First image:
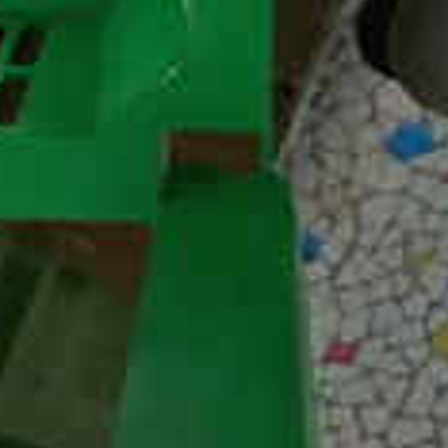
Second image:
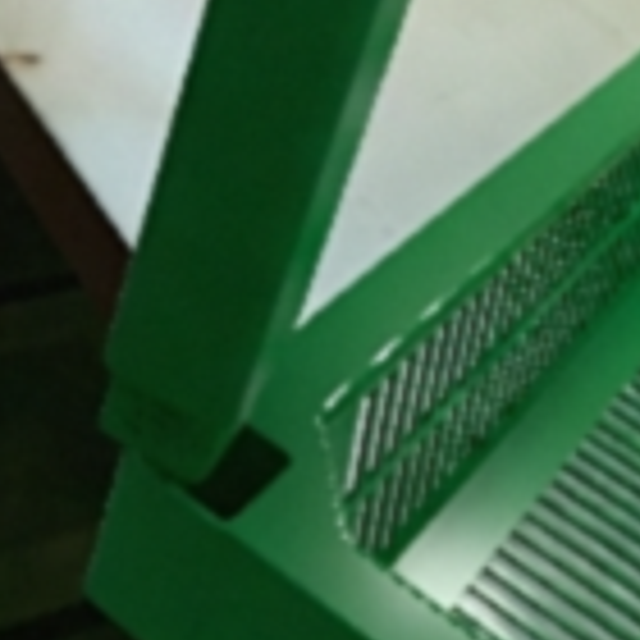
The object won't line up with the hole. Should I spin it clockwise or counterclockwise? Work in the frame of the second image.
Spin it 11° clockwise.

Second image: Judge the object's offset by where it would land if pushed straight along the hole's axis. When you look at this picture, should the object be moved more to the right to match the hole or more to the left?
right

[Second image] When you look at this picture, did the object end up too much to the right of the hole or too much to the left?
left

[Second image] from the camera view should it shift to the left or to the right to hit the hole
to the right

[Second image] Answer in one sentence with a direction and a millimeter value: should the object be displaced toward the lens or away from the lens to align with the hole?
It should be displaced 1.7 mm away from the lens.

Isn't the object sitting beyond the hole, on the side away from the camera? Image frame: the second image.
No

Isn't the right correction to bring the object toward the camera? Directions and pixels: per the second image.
No
